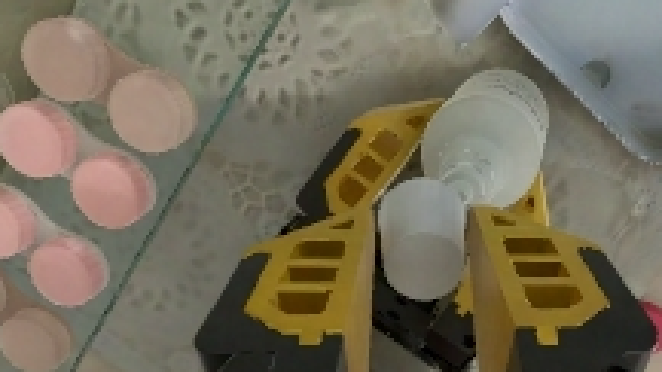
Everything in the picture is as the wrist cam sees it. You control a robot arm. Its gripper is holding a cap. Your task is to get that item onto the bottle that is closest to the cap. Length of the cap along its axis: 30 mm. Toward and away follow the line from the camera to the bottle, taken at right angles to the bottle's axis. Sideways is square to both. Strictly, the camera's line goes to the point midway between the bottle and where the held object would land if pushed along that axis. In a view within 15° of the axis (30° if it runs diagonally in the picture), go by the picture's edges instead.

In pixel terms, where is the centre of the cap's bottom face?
(422, 217)
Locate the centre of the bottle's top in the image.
(457, 198)
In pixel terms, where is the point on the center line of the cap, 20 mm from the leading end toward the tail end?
(423, 249)
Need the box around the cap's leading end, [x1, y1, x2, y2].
[379, 177, 464, 255]
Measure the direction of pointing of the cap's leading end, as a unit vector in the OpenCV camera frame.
[-0.03, -0.48, 0.88]
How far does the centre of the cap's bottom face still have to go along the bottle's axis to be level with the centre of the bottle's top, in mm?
Can't tell exactly from this far: roughly 7 to 29 mm. A closer look would help.
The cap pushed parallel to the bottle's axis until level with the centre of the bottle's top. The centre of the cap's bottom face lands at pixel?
(430, 201)
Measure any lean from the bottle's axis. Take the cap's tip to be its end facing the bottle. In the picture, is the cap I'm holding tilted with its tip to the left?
Yes
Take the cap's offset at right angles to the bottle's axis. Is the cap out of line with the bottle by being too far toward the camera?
No
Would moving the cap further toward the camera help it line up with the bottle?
Yes
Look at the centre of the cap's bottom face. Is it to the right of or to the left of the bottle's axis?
left
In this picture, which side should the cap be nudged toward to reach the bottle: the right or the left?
It should be nudged toward the right.
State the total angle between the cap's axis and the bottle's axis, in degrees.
13
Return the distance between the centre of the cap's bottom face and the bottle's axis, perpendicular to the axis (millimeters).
8
